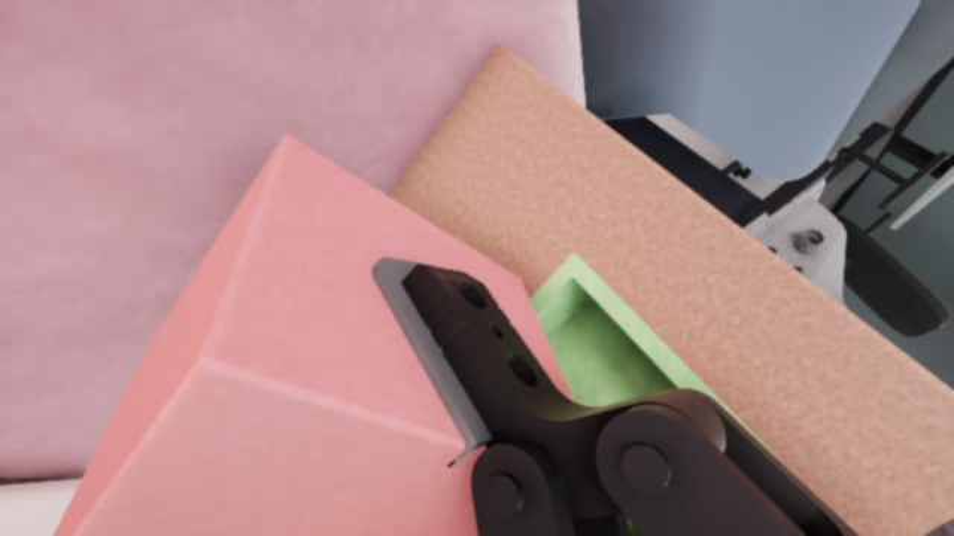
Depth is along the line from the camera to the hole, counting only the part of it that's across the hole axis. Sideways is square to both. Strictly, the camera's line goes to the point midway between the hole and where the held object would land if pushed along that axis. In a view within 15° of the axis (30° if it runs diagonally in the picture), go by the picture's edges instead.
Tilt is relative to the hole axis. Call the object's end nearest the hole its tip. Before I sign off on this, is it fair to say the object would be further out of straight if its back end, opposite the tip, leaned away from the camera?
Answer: Yes
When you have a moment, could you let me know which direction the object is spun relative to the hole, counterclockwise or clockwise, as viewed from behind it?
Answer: Clockwise
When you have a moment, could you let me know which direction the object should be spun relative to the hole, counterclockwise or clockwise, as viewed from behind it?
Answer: Counterclockwise
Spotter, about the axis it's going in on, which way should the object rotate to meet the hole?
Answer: Counterclockwise
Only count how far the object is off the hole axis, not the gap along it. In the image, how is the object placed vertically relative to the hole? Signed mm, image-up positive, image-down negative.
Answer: +12.7 mm
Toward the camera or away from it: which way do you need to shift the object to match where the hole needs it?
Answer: Toward
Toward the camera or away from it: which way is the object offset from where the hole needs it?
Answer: Away
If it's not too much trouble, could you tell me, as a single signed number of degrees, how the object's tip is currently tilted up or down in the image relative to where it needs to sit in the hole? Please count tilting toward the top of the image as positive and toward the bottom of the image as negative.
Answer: -26°
